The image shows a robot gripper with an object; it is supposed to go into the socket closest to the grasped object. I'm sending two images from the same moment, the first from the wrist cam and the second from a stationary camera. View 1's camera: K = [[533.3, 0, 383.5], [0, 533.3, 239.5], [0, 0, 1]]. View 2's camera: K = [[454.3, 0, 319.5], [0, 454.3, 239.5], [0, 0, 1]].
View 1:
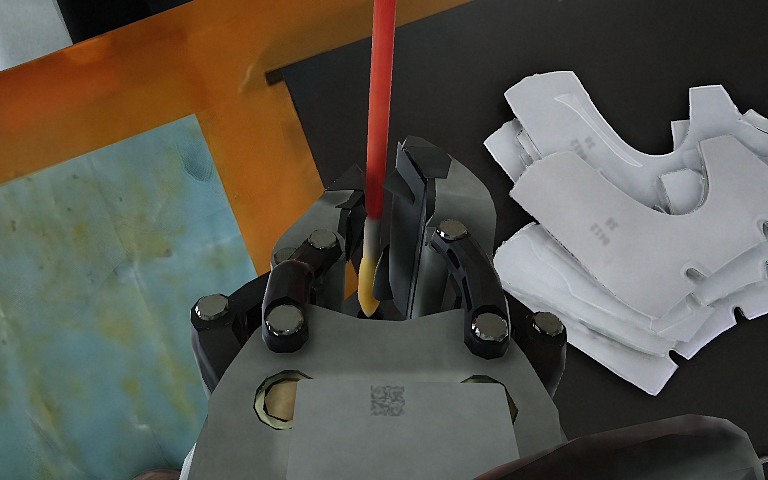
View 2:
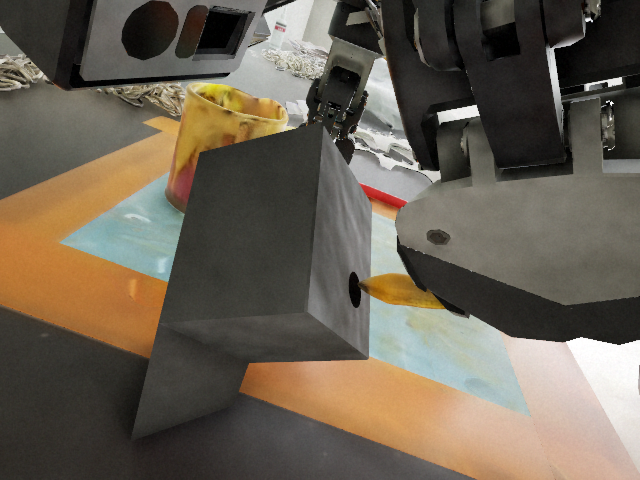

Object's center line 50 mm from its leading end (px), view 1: (374, 213)
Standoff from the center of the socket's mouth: 0.8 mm
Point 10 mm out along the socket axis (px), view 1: (367, 299)
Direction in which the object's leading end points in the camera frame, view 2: [-0.86, -0.07, 0.50]
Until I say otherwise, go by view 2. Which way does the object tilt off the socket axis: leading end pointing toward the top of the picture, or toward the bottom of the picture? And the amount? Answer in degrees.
Up, 12°
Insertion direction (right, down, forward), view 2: [-0.91, 0.13, 0.39]
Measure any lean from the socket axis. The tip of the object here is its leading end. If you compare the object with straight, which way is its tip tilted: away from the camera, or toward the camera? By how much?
Away from the camera, 7 degrees
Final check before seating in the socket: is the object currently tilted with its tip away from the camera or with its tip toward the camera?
It is tilted with its tip 7° away from the camera.
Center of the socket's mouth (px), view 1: (370, 315)
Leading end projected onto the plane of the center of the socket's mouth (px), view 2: (354, 284)
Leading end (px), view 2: (357, 284)
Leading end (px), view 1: (368, 317)
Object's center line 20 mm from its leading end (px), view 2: (419, 292)
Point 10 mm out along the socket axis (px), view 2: (385, 287)
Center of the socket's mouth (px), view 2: (354, 289)
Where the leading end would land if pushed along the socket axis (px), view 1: (368, 318)
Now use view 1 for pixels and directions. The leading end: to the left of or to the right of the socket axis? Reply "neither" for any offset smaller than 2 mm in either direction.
neither
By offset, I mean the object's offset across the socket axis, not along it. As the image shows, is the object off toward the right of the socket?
No
